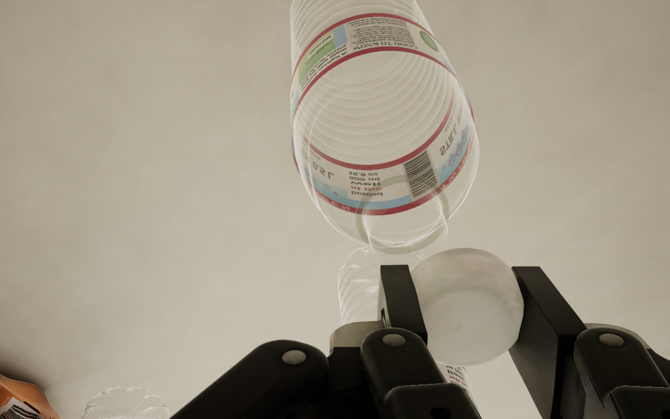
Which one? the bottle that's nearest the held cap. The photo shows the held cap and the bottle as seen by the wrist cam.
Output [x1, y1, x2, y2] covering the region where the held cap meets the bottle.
[330, 150, 580, 400]
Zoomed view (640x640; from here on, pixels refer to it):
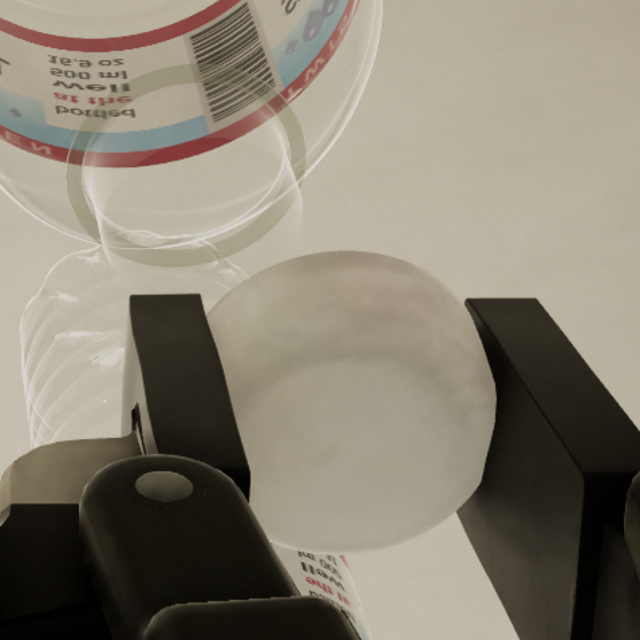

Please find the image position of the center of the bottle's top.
(202, 223)

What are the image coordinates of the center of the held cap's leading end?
(330, 370)

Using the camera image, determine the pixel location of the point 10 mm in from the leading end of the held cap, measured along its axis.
(348, 438)

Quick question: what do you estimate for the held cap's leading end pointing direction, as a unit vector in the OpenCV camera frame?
[-0.01, -0.51, 0.86]

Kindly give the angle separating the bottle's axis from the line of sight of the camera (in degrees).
38°

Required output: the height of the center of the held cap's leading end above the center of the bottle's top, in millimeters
28 mm

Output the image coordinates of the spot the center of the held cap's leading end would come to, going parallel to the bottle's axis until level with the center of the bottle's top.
(269, 201)

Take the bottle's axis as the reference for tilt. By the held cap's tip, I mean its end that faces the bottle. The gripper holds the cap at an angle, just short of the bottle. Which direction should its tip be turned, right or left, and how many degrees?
Left, 3 degrees

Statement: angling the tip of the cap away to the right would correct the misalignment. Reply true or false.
false

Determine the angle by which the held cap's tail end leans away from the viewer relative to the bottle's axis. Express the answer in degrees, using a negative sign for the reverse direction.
-5

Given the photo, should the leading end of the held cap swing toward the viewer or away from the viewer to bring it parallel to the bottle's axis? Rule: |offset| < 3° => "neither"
toward

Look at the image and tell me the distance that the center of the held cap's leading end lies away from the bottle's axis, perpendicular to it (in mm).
8 mm
